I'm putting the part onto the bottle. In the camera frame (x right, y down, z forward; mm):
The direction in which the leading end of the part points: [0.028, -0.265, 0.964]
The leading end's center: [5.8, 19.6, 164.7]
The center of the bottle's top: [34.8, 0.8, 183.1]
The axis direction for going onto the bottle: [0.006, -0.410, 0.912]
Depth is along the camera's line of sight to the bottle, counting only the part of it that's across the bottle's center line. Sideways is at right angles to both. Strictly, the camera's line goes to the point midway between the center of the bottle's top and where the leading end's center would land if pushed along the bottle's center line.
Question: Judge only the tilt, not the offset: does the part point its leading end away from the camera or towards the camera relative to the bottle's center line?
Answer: Away
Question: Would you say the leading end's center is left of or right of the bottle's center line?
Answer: Left
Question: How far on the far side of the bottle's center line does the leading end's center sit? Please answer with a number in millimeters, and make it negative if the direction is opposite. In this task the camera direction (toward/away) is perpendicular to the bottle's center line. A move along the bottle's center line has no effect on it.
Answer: 2.6
